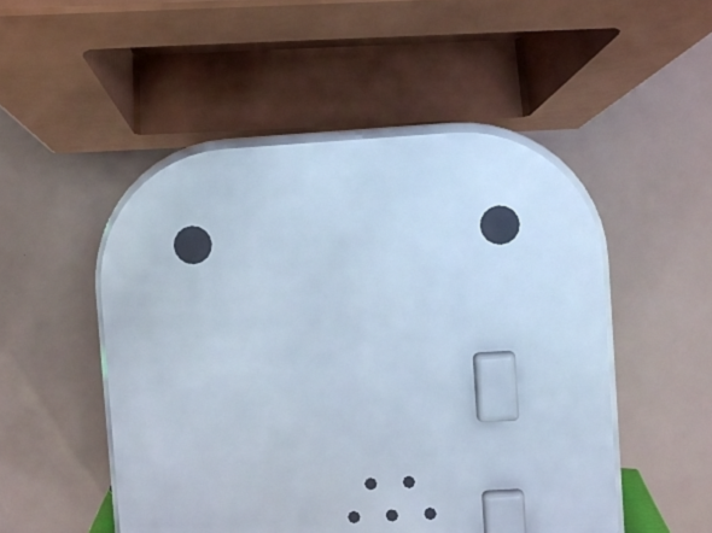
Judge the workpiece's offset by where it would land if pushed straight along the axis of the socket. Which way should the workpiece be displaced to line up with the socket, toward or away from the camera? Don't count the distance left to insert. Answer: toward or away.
toward
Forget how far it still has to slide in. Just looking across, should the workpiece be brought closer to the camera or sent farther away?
closer
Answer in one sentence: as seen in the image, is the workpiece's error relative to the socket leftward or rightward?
Its error is leftward.
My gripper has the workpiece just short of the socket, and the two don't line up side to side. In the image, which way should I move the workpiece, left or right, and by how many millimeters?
Right, 0.9 mm
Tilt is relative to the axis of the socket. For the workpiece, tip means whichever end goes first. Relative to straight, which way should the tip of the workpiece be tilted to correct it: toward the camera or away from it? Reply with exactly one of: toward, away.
away
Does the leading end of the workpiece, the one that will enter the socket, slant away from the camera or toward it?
toward
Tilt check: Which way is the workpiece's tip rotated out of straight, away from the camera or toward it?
The tip is rotated 13° toward the camera.
